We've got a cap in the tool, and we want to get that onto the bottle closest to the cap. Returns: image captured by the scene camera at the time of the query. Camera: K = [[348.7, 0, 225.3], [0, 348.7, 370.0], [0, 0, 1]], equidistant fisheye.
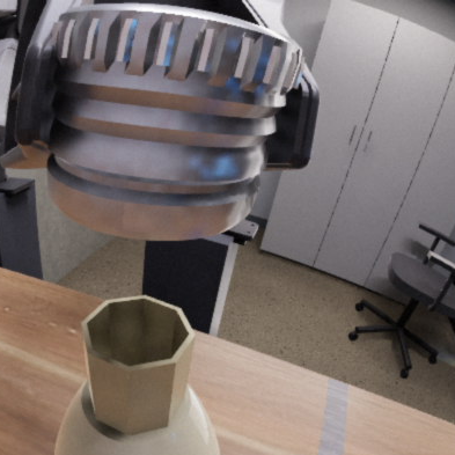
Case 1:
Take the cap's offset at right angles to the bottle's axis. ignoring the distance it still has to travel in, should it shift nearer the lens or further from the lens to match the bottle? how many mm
further from the lens, 7.2 mm
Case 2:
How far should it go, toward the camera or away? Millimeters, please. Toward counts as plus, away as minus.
-7.2 mm
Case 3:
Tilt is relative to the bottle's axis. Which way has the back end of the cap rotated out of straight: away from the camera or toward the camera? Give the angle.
Toward the camera, 7°
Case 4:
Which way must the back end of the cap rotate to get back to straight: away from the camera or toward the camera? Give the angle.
Away from the camera, 7°
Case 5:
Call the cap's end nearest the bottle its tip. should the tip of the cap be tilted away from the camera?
no
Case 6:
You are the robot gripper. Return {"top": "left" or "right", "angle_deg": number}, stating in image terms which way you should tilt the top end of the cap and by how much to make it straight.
{"top": "left", "angle_deg": 2}
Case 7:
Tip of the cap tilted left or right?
Left
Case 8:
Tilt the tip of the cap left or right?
Right
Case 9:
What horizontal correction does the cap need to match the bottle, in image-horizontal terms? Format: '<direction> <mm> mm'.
left 0.7 mm
